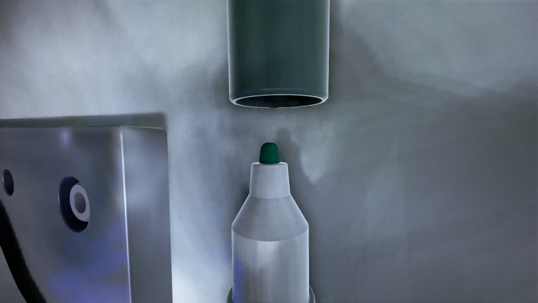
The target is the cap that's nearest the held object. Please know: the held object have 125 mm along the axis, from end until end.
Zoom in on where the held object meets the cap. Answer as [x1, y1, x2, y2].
[130, 20, 390, 280]
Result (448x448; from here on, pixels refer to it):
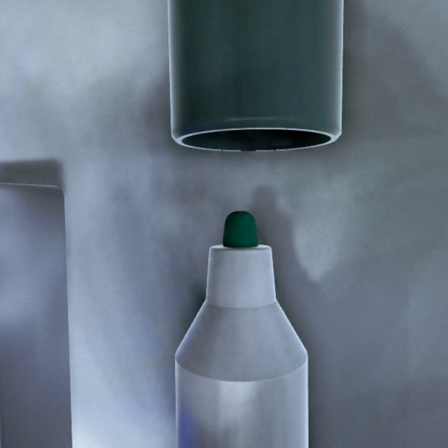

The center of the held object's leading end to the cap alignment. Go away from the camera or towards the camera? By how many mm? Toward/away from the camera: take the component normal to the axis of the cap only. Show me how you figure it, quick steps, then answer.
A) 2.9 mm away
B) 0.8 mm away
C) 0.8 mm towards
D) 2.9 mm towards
Leading end at (240, 211), cap at (255, 142)
Gap along the axis ≈ 7.3 mm
Pushed straight in, it lands at (239, 145)
Its miss has a component of 3.7 px away from the camera
Scale that way ≈ 1.27 px/mm
Offset = 3.7 / 1.27 = 2.9 mm
Final answer: D

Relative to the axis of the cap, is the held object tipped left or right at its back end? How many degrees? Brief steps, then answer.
Leading end at (240, 211)
20 mm back along its center line: (241, 385)
If it were straight, that would be at (241, 378)
The difference has a component of 0.2 px right
At about 8.52 px/mm, that's 0.2 / 8.52 = 0.0 mm
Its back end leans asin(0.0 / 20) = 0° that way
Final answer: 0 deg

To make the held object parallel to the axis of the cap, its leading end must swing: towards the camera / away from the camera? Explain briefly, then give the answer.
Leading end at (240, 211)
20 mm back along its center line: (241, 385)
If it were straight, that would be at (241, 378)
The difference has a component of 6.7 px towards the camera
At about 4.6 px/mm, that's 6.7 / 4.6 = 1.5 mm
Its back end leans asin(1.5 / 20) = 4° that way, so its leading end points away from the camera
Final answer: towards
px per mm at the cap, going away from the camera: 1.4
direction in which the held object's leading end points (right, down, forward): [-0.01, -1.00, -0.02]
